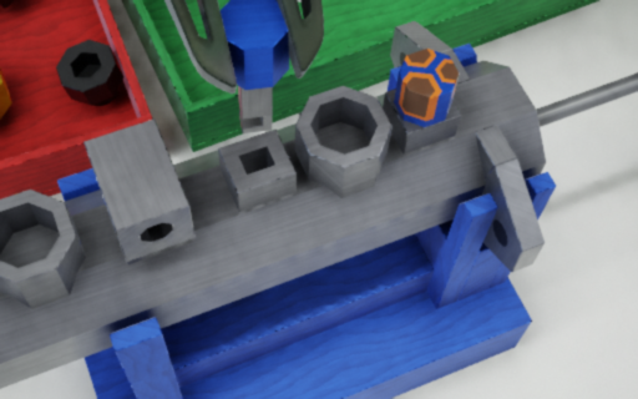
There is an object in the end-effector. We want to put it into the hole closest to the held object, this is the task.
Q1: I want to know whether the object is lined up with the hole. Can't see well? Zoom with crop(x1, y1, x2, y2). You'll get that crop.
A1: crop(150, 10, 350, 210)
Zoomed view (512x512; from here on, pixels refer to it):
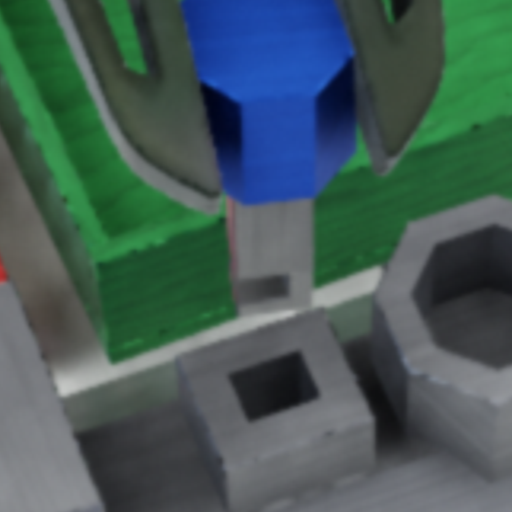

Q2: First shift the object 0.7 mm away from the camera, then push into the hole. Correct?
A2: No. Turn the object 13 degrees counterclockwise, as seen from its tail end. Then make that move, and guide it straight in.

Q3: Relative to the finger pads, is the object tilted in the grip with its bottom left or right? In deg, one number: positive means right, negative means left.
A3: -2

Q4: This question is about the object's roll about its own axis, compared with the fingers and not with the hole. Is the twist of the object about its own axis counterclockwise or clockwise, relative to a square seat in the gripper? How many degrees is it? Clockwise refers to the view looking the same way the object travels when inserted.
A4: 7 degrees clockwise
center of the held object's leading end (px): (271, 290)
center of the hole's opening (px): (274, 385)
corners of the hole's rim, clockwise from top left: (226, 374), (299, 349), (322, 397), (248, 423)
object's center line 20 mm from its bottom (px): (268, 175)
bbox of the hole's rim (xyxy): [226, 349, 322, 423]
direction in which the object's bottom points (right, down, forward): [-0.05, 0.48, 0.87]
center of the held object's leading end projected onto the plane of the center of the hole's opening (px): (275, 391)
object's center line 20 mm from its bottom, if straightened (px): (266, 177)
